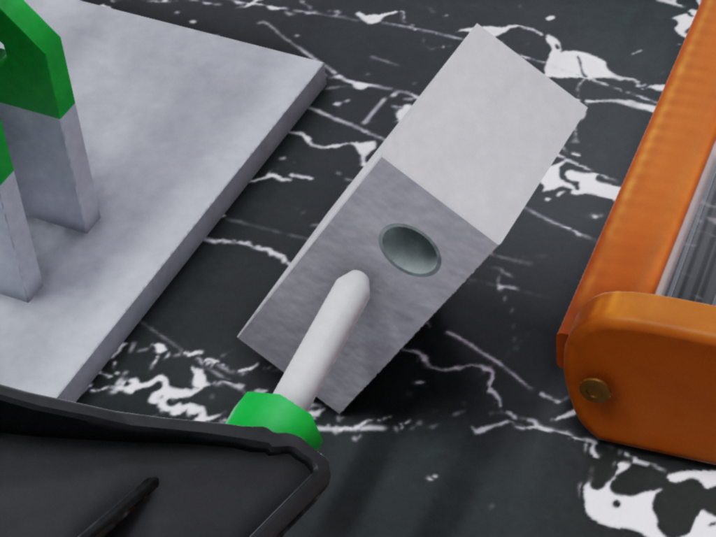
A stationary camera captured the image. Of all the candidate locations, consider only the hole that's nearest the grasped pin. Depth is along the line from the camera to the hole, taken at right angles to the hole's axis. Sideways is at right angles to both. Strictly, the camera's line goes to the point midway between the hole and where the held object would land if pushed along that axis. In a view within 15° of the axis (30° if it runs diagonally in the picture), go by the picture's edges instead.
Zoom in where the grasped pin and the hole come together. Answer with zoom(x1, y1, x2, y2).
zoom(260, 200, 470, 410)
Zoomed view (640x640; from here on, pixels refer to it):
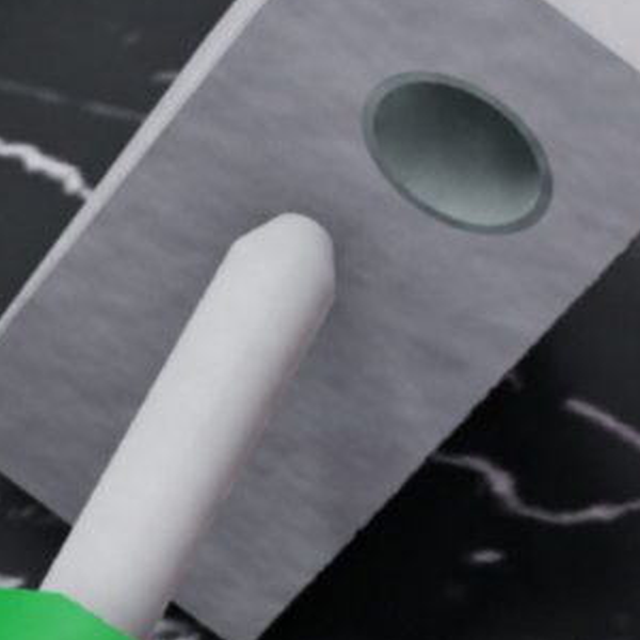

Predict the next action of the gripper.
Tilt the grasped pin's rear end 4.6° left, pivoting on its leading end. Move the grasped pin 5.6 mm right and 9.0 mm to the near side. Then guide it straight in.

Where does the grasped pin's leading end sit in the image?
[303, 235]

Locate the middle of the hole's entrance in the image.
[456, 153]

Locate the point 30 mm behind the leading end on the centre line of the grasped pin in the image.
[133, 543]

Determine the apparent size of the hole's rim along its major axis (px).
186 px

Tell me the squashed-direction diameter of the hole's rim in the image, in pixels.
118 px

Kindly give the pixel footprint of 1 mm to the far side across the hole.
9.2

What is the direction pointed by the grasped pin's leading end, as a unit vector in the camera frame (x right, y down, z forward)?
[0.38, -0.68, 0.62]

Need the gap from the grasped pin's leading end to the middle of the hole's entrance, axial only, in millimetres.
6.5 mm

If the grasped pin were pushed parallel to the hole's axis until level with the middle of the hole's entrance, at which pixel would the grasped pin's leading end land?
[344, 176]

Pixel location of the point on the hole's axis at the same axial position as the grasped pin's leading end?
[415, 214]
